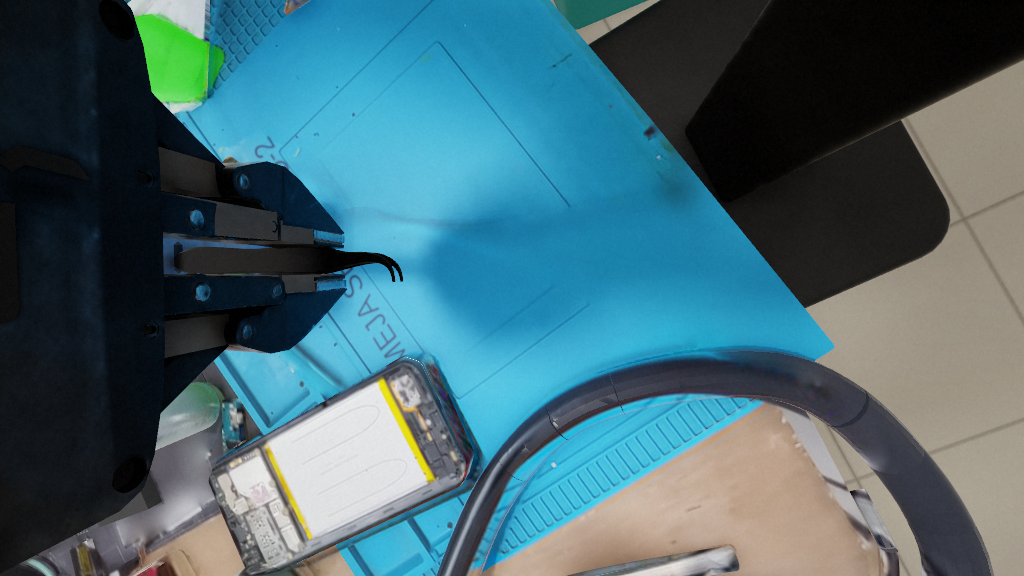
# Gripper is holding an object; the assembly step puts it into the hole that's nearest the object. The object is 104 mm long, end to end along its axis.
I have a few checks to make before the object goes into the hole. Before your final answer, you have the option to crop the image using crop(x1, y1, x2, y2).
crop(160, 180, 320, 340)
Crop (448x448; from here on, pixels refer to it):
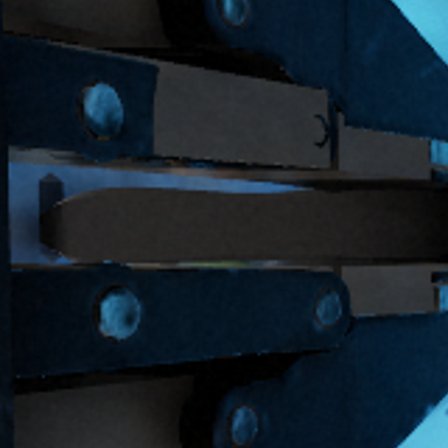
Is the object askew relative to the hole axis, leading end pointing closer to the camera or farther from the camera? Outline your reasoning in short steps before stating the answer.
Leading end at (47, 229)
50 mm back along its center line: (318, 227)
If it were straight, that would be at (337, 229)
The difference has a component of 17.8 px closer to the camera
At about 5.34 px/mm, that's 17.8 / 5.34 = 3.3 mm
Its rear end leans asin(3.3 / 50) = 4° that way, so its leading end points farther from the camera
Final answer: farther
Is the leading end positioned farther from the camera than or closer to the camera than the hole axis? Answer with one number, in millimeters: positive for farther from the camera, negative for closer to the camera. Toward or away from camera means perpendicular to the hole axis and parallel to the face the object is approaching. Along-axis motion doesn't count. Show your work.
Leading end at (47, 229), hole at (51, 217)
Gap along the axis ≈ 1.1 mm
Pushed straight in, it lands at (41, 229)
Its miss has a component of 11.0 px closer to the camera
Scale that way ≈ 6.56 px/mm
Offset = 11.0 / 6.56 = 1.7 mm
Final answer: -1.7
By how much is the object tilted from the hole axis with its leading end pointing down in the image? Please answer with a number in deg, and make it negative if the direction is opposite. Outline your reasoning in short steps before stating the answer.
Leading end at (47, 229)
50 mm back along its center line: (318, 227)
If it were straight, that would be at (337, 229)
The difference has a component of 2.4 px up in the image
At about 7.13 px/mm, that's 2.4 / 7.13 = 0.3 mm
Its rear end leans asin(0.3 / 50) = 0° that way
Final answer: 0
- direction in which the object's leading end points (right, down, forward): [-0.97, -0.01, 0.26]
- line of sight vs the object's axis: 36 deg
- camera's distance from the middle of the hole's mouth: 22.5 cm
